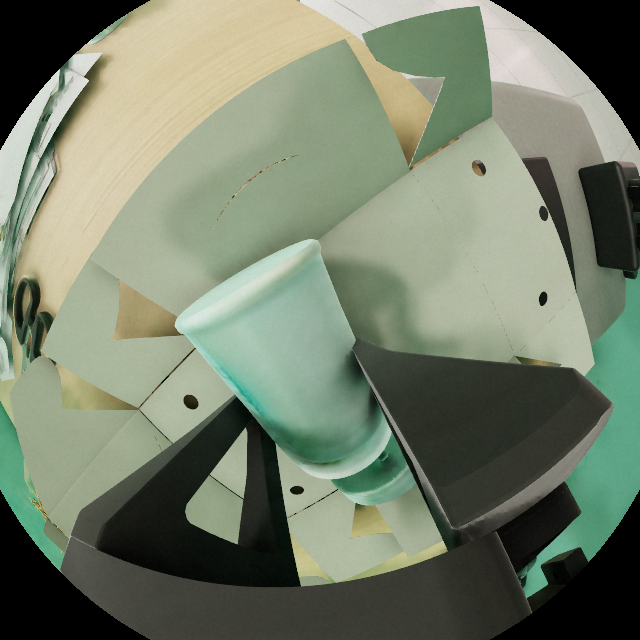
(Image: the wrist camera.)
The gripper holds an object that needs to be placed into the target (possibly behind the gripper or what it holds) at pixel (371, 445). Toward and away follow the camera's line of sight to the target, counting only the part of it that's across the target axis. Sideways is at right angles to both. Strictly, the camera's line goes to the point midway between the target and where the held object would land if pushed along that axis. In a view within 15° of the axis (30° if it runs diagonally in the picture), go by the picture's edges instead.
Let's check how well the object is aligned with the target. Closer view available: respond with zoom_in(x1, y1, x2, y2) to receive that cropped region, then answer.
zoom_in(170, 150, 550, 530)
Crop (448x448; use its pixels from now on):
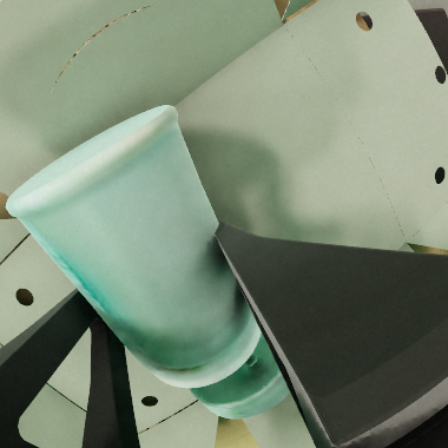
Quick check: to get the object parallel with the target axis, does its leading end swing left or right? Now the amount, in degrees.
8.5° right
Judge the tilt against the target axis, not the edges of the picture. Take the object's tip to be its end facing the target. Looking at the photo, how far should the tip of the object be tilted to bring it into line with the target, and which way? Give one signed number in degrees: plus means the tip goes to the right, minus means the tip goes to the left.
8.5°
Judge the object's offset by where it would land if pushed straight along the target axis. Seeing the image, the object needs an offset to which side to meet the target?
The right
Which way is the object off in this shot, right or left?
It's off to the left.
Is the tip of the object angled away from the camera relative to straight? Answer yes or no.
yes
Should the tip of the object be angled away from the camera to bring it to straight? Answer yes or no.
no
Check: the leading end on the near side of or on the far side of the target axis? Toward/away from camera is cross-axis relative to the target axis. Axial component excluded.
Far side
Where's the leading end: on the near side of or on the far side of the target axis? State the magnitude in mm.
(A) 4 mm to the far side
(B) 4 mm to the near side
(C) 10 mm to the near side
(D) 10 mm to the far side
A
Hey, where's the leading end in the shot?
(200, 332)
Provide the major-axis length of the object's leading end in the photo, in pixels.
125
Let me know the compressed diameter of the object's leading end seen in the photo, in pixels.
90
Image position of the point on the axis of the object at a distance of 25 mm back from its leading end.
(171, 289)
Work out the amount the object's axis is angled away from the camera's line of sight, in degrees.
43.1
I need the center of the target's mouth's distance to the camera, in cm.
12.0 cm
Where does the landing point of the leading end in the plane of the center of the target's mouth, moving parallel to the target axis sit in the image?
(224, 354)
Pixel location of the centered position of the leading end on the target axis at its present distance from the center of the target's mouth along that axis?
(215, 326)
